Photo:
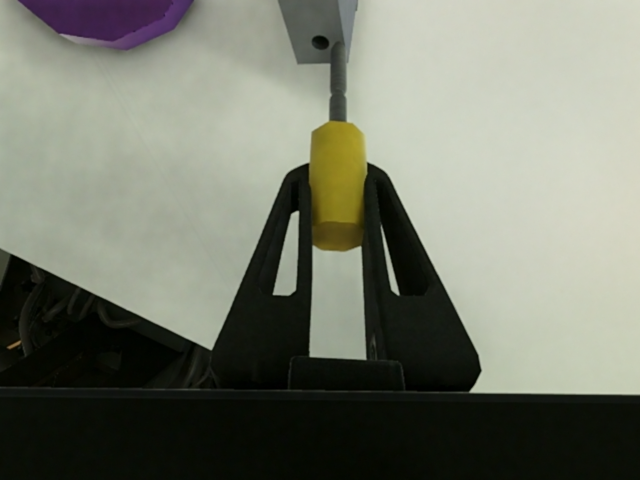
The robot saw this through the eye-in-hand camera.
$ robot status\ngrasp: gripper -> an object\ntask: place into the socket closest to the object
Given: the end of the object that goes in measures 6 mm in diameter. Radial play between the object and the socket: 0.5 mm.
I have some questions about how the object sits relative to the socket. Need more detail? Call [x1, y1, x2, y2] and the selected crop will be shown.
[290, 10, 400, 120]
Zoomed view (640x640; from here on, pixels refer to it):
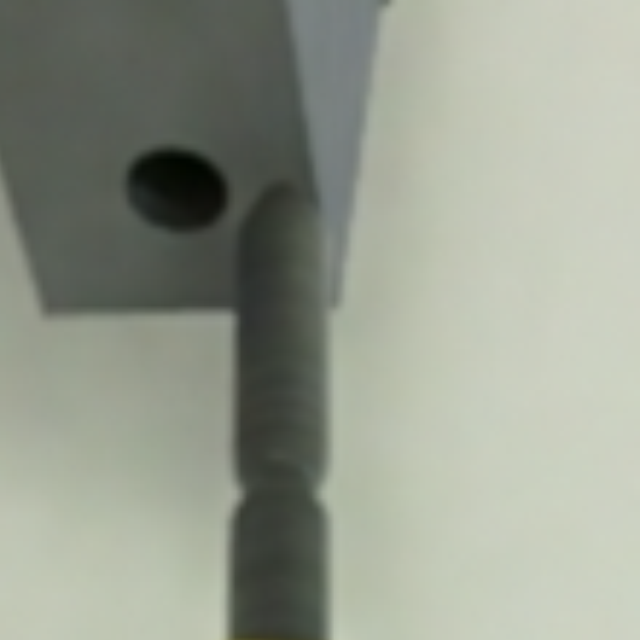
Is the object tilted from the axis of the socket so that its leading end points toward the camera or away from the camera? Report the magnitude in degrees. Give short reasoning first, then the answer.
If it were straight, the object would be seen about 45° from end-on
It's seen about 35° from end-on
Its rear end leans 45 - 35 = 10° toward the camera, so its leading end points away from the camera
=> away, 10 degrees
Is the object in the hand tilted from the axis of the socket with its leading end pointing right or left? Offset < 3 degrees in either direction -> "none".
left
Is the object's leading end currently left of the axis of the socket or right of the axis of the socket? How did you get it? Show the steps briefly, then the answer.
Leading end at (283, 203), socket at (176, 190)
Gap along the axis ≈ 2.9 mm
Pushed straight in, it lands at (288, 168)
Its miss has a component of 106.6 px right
Scale that way ≈ 15.25 px/mm
Offset = 106.6 / 15.25 = 7.0 mm
=> right
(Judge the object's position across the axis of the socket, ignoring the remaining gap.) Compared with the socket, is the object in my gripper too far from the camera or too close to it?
It's too close to the camera.
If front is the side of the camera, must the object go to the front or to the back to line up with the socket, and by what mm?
To the back, 3.5 mm.
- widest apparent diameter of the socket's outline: 105 px
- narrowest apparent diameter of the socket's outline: 81 px
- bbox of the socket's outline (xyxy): [125, 148, 228, 231]
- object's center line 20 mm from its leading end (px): (280, 415)
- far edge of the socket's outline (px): (171, 230)
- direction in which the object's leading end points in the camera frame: [0.03, -0.88, 0.48]
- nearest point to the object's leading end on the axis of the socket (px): (170, 224)
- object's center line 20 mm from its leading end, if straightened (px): (244, 455)
